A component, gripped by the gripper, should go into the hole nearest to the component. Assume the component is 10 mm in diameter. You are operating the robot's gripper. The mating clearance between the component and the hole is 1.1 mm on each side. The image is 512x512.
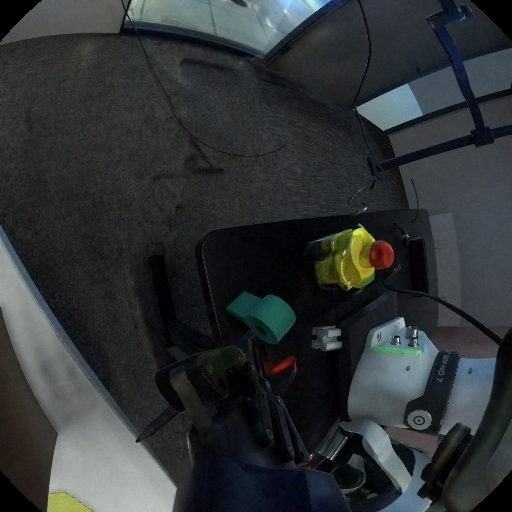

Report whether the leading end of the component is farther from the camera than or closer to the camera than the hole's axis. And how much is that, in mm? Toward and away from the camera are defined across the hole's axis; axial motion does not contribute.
Hard to tell from this view: probably between 5.0 mm closer and 7.0 mm farther. A closer look or another angle would help.
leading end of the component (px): (253, 334)
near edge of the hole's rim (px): (262, 328)
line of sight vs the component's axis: 73°
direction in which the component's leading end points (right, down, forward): [0.65, -0.55, 0.51]

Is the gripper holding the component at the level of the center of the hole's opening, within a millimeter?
no
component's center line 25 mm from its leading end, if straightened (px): (234, 353)
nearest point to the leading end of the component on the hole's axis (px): (255, 336)
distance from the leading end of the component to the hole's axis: 2.5 mm
